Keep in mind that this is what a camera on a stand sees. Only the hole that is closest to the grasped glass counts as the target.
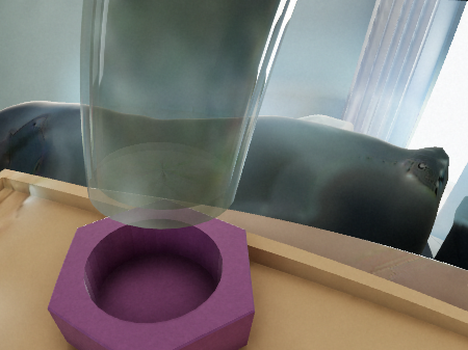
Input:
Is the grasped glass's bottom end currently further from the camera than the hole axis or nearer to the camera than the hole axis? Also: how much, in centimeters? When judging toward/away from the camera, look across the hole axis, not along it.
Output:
Further, 0.8 cm
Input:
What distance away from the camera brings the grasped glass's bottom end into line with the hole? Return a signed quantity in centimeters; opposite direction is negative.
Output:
-0.8
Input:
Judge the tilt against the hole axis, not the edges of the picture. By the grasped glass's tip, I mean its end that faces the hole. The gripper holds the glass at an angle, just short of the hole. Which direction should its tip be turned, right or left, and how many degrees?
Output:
Right, 5 degrees
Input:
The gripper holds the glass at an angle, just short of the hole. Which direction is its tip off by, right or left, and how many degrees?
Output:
Left, 5 degrees
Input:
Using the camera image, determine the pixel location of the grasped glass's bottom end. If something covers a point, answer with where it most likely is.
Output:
(162, 182)
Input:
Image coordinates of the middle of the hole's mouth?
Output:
(152, 263)
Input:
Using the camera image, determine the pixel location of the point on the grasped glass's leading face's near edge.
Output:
(167, 229)
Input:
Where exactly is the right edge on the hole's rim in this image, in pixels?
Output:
(221, 255)
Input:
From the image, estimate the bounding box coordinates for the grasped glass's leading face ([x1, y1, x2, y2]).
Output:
[87, 150, 235, 228]
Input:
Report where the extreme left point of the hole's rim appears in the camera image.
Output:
(83, 272)
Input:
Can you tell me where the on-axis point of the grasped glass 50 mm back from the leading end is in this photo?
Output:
(177, 57)
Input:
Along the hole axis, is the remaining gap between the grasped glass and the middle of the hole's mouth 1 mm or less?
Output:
No
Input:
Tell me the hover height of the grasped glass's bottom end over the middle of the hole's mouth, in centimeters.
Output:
3.7 cm
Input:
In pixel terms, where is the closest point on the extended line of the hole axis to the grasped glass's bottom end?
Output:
(145, 195)
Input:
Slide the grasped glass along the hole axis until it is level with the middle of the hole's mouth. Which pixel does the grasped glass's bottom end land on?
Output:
(165, 249)
